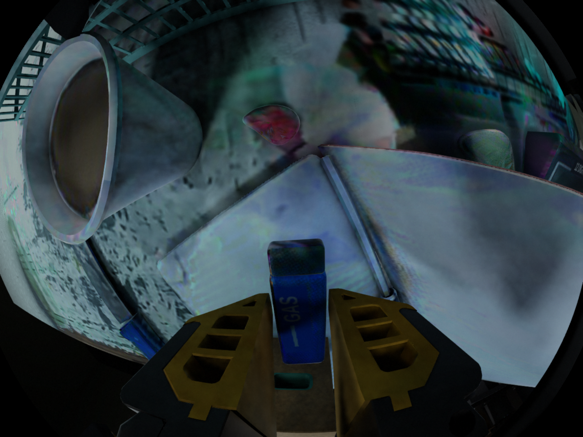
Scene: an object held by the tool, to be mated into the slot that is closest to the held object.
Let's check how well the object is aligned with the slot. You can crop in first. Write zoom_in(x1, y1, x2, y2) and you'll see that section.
zoom_in(150, 220, 360, 430)
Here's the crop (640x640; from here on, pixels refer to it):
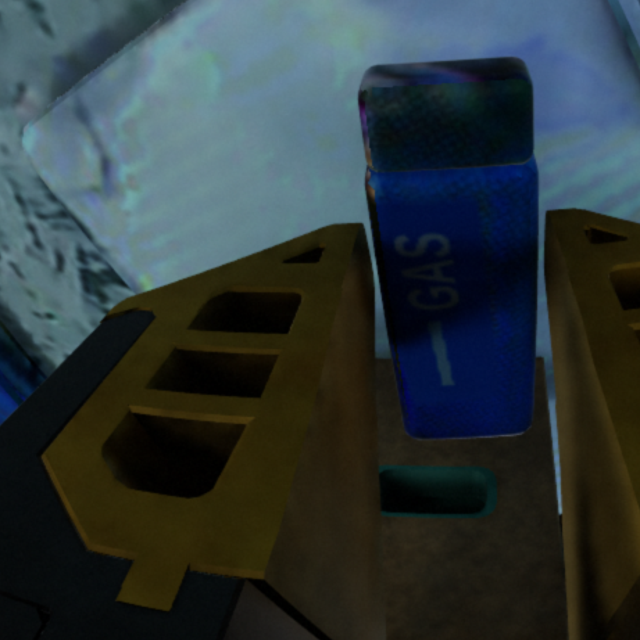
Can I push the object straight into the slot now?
No. Roll the object 2.2° clockwise, as seen from its back end. Shift the object 7.8 mm to the left and 2.1 mm further from the camera. Then push it straight in.
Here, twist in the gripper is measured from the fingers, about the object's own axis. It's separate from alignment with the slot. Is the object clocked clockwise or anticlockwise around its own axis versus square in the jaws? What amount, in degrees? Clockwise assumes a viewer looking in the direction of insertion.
0.4° clockwise
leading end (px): (468, 421)
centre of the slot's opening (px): (430, 491)
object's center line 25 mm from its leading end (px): (461, 325)
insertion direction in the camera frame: [0.05, 0.95, 0.30]
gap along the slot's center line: 27.7 mm
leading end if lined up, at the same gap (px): (422, 415)
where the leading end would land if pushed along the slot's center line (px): (470, 497)
